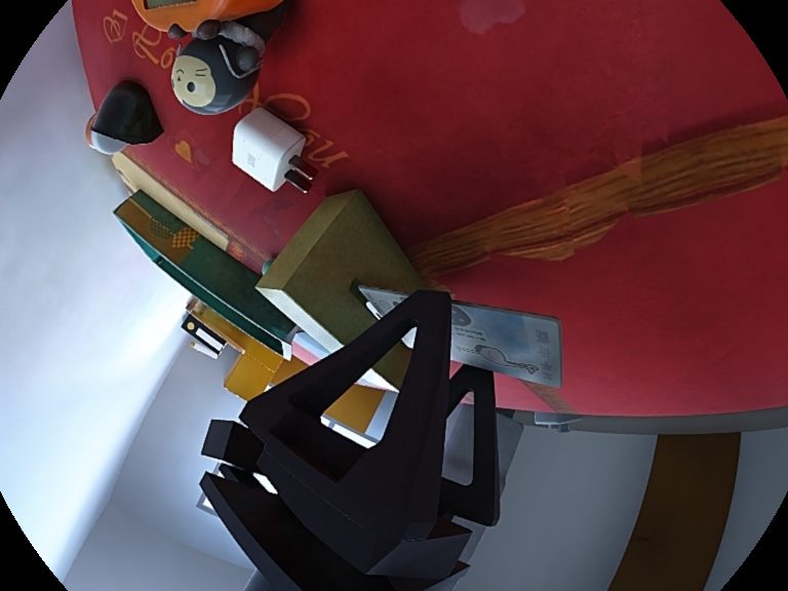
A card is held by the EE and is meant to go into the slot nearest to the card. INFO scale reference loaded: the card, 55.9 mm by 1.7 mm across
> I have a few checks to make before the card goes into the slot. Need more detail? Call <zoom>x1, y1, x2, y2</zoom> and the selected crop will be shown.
<zoom>290, 60, 650, 420</zoom>
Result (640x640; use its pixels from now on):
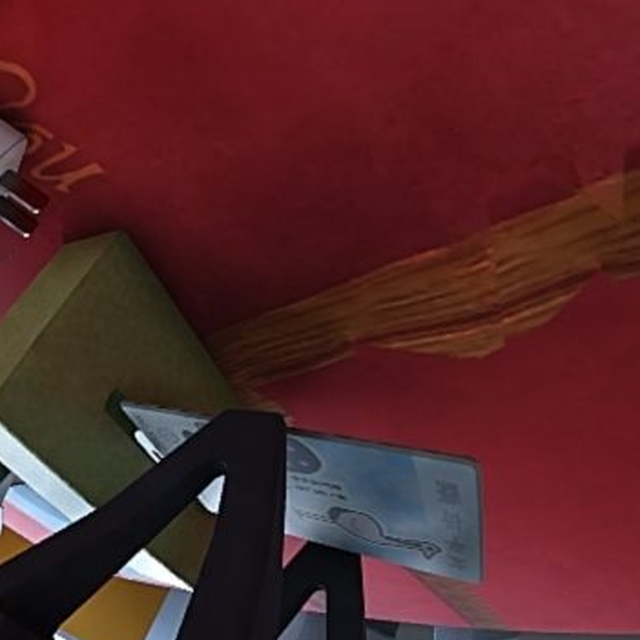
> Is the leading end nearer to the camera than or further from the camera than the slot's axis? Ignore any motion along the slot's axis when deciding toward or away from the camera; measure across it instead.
Nearer
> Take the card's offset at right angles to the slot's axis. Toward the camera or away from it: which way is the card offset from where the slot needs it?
Toward
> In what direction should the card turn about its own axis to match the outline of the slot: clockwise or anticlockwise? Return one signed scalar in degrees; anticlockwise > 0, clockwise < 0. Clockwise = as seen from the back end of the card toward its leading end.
1
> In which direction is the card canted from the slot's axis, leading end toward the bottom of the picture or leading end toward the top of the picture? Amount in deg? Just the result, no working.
Up, 4°
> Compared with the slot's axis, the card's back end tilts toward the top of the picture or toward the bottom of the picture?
Down
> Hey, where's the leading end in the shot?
(153, 457)
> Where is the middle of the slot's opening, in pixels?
(164, 459)
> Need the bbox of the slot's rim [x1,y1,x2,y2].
[101, 385, 213, 518]
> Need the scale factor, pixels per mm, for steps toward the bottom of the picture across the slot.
3.2
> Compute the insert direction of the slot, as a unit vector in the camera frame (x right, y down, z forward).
[-0.77, -0.07, 0.64]
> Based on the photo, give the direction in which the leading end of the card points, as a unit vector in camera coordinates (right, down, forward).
[-0.74, -0.13, 0.66]
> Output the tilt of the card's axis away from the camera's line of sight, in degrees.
47°
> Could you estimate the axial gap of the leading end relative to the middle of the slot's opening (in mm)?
1 mm
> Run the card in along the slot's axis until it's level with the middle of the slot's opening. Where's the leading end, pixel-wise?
(150, 456)
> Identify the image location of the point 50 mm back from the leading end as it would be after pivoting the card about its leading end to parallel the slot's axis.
(302, 478)
